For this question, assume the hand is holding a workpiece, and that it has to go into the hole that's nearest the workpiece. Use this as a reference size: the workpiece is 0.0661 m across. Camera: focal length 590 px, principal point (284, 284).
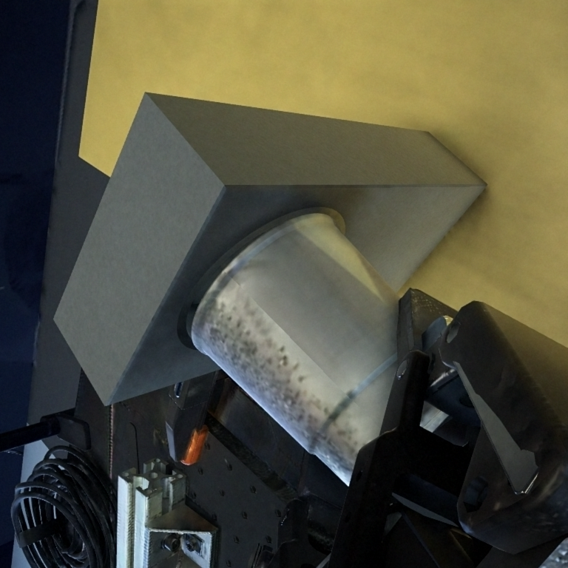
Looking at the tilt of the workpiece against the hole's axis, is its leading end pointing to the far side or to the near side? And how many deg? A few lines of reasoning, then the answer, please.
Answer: Leading end at (267, 285)
50 mm back along its center line: (367, 389)
If it were straight, that would be at (358, 397)
The difference has a component of 0.1 px to the near side
At about 0.58 px/mm, that's 0.1 / 0.58 = 0.2 mm
Its back end leans asin(0.2 / 50) = 0° that way
Answer: 0 degrees

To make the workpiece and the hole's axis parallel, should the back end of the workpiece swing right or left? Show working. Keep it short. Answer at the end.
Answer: Leading end at (267, 285)
50 mm back along its center line: (367, 389)
If it were straight, that would be at (358, 397)
The difference has a component of 11.2 px right
At about 3.15 px/mm, that's 11.2 / 3.15 = 3.6 mm
Its back end leans asin(3.6 / 50) = 4° that way, so its leading end points left
Answer: left

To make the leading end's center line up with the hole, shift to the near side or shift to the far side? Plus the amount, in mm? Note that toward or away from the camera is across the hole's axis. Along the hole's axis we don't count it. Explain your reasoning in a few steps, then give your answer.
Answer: Leading end at (267, 285), hole at (265, 283)
Gap along the axis ≈ 5.0 mm
Pushed straight in, it lands at (259, 275)
Its miss has a component of 10.1 px to the near side
Scale that way ≈ 1.16 px/mm
Offset = 10.1 / 1.16 = 8.7 mm
Answer: far side, 8.7 mm
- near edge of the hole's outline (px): (237, 249)
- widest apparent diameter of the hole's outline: 184 px
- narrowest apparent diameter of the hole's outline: 76 px
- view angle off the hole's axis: 66 degrees
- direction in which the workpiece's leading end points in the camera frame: [-0.64, -0.66, 0.39]
